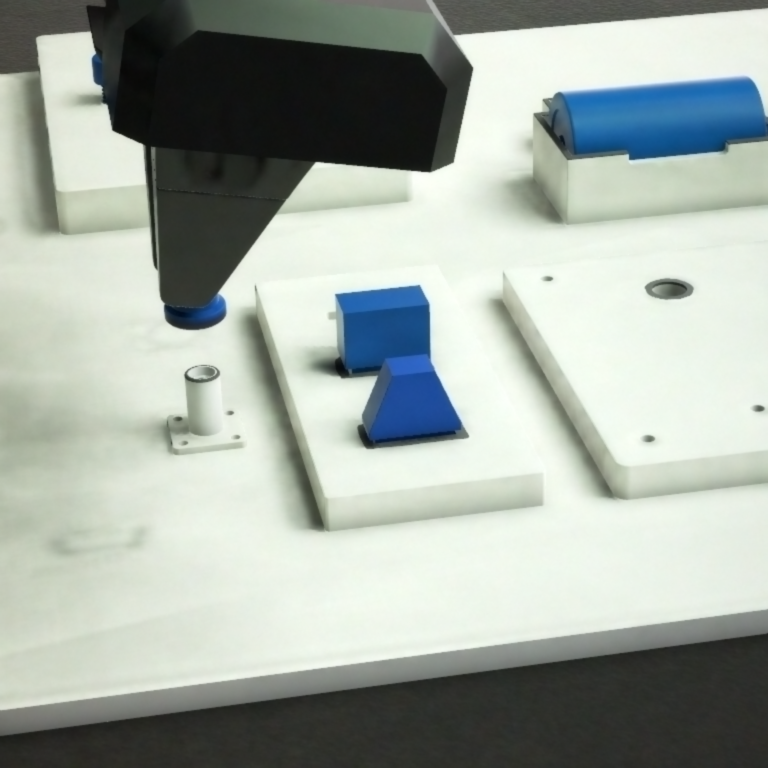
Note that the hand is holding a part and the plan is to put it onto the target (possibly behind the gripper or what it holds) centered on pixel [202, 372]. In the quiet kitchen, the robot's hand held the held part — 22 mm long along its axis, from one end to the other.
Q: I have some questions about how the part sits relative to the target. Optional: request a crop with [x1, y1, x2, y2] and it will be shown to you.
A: [120, 260, 260, 400]
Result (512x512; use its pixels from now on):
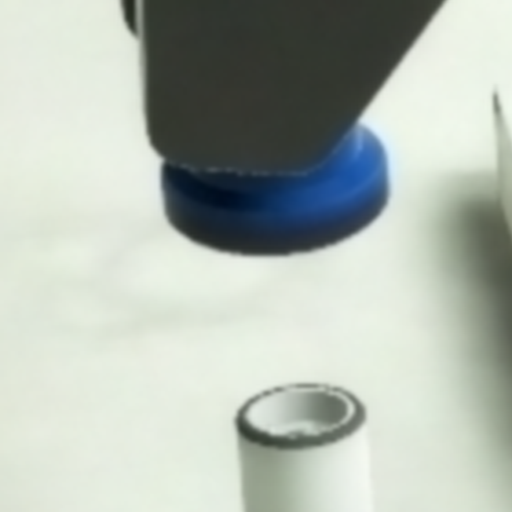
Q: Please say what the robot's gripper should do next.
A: Tilt the part's upper end 3 deg further from the camera, pivoting on its leading end. Move the part 0.6 mm further from the camera. Then push it straight on.
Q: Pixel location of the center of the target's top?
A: (300, 411)
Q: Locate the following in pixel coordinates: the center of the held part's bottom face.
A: (277, 205)
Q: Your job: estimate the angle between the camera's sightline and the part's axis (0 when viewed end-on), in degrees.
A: 62
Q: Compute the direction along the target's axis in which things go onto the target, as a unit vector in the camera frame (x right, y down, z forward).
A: [0.03, 0.89, 0.46]
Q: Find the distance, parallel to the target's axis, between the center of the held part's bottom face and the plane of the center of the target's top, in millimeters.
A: 15.0 mm
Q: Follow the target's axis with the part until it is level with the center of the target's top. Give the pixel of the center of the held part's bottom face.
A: (293, 416)
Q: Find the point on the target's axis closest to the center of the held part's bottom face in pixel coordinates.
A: (283, 200)
